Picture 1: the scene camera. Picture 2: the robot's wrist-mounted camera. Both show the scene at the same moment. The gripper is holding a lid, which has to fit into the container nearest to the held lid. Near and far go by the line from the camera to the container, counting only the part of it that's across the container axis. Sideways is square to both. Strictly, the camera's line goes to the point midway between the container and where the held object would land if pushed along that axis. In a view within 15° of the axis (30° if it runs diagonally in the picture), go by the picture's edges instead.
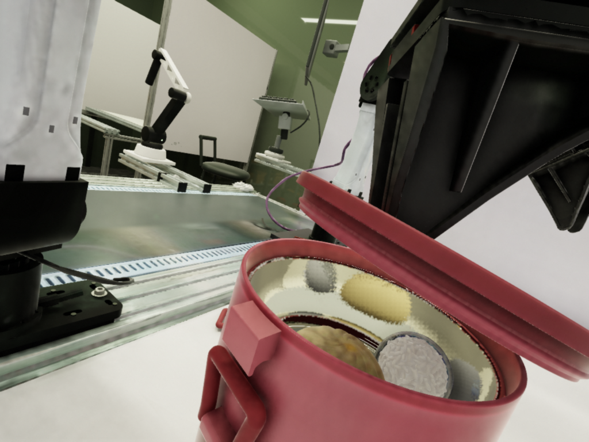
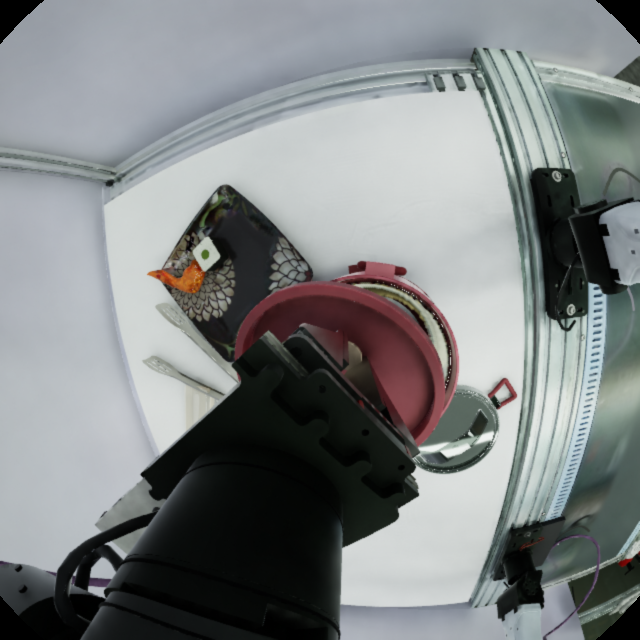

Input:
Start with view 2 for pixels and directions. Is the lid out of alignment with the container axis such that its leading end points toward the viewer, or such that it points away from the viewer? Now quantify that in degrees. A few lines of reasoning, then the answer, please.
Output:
If it were straight, the lid would be seen about 25° from end-on
It's seen about 40° from end-on
Its back end leans 40 - 25 = 15° away from the viewer, so its leading end points toward the viewer
Final answer: 15° toward
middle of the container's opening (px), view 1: [373, 292]
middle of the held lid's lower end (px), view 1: [414, 274]
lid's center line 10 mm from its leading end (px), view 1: [426, 257]
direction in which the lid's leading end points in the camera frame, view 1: [-0.51, 0.85, 0.12]
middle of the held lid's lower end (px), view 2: [336, 379]
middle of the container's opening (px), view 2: [363, 372]
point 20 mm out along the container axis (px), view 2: [360, 383]
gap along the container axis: 19.6 mm
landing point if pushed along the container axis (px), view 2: [341, 369]
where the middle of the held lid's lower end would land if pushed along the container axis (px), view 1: [400, 309]
